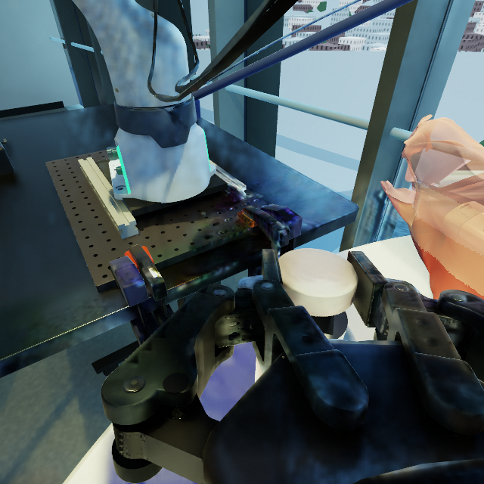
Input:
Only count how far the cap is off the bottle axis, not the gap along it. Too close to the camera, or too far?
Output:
Too far.

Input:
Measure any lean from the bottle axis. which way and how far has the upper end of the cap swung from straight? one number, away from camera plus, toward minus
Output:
+6°

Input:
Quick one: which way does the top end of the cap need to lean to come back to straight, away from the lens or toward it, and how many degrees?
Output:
Toward the lens, 6°

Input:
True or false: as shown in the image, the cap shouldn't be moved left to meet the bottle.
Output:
True

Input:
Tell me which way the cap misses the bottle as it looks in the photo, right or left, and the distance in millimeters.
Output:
Left, 2.9 millimeters

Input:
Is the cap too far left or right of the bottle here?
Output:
left
